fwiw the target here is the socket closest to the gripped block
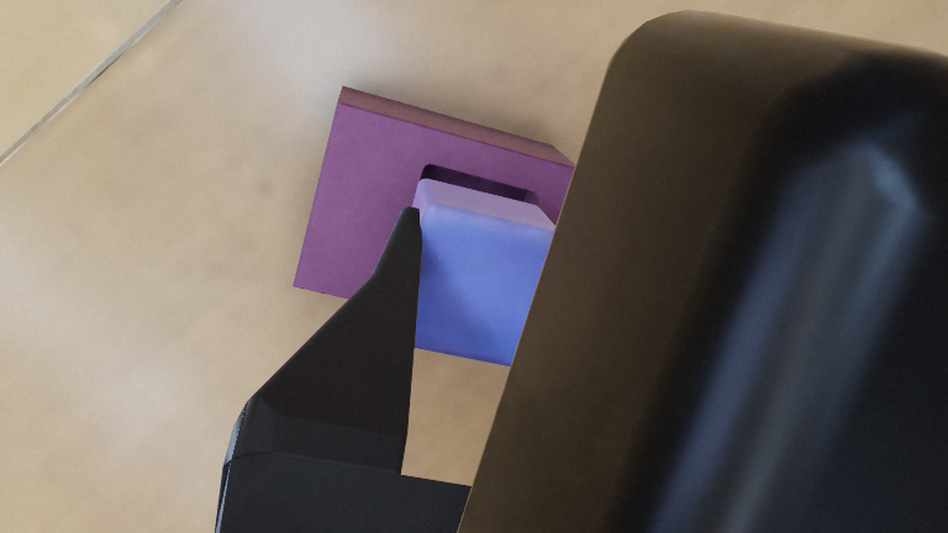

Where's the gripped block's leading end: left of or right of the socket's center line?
Left
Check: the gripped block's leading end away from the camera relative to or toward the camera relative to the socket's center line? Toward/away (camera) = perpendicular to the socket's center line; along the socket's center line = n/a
Toward
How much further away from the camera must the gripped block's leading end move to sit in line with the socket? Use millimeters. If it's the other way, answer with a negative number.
6
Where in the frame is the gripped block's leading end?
(463, 253)
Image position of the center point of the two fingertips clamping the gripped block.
(475, 242)
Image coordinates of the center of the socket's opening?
(466, 238)
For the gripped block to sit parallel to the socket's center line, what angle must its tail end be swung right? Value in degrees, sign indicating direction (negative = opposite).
-1
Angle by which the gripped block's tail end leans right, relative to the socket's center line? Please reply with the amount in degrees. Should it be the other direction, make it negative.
1
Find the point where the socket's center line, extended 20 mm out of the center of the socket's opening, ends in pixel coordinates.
(475, 262)
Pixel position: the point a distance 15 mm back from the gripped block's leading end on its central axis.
(471, 273)
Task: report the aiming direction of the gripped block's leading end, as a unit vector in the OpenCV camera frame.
[-0.13, -0.30, 0.94]
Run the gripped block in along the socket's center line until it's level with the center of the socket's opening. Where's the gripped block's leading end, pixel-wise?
(452, 220)
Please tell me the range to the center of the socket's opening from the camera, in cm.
20.9 cm
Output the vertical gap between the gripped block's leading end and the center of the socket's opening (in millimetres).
27
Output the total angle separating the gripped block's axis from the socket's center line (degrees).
1
